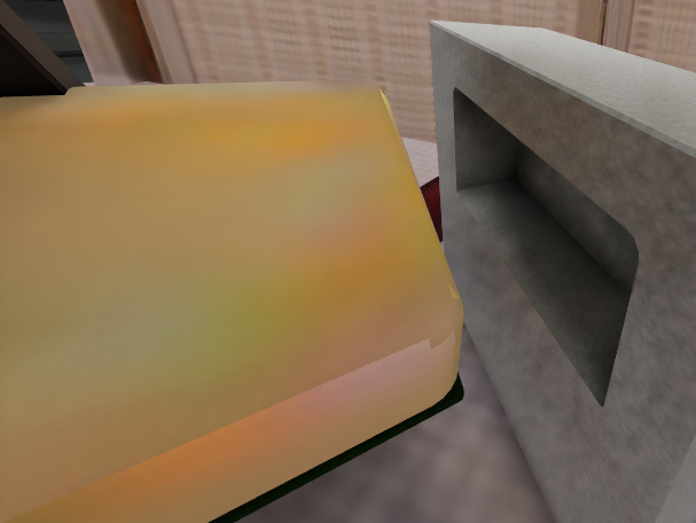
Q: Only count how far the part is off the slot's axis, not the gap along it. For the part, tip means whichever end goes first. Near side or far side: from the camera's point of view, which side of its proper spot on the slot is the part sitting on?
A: Far side
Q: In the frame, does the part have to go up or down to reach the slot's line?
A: It has to go down in the frame.
